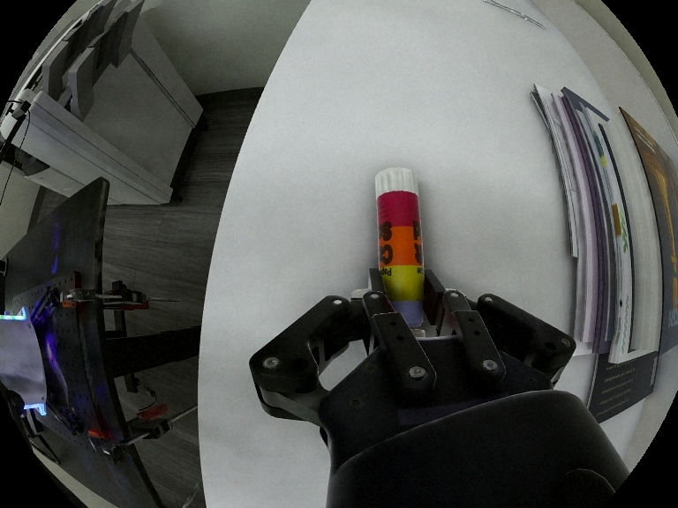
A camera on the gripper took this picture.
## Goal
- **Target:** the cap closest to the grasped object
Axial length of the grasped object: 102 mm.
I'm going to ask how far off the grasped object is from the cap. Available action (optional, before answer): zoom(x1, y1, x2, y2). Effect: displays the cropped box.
zoom(310, 200, 520, 410)
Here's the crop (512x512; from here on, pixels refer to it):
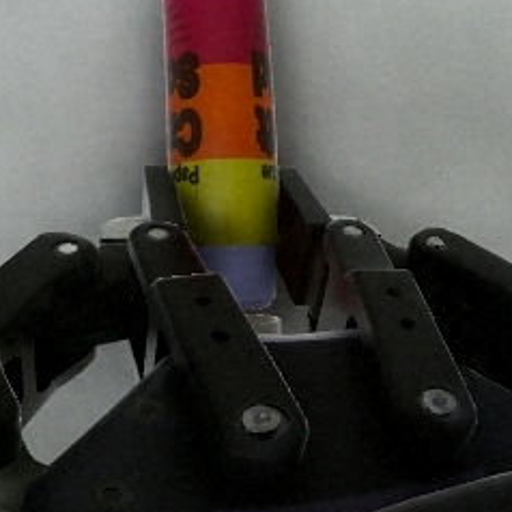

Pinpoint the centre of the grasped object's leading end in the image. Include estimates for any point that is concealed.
(224, 306)

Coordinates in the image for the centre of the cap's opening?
(224, 319)

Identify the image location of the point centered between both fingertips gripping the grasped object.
(216, 198)

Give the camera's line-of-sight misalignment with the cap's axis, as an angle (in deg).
83°

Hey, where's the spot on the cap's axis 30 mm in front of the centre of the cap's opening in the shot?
(224, 204)

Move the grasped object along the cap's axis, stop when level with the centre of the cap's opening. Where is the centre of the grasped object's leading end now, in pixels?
(224, 319)
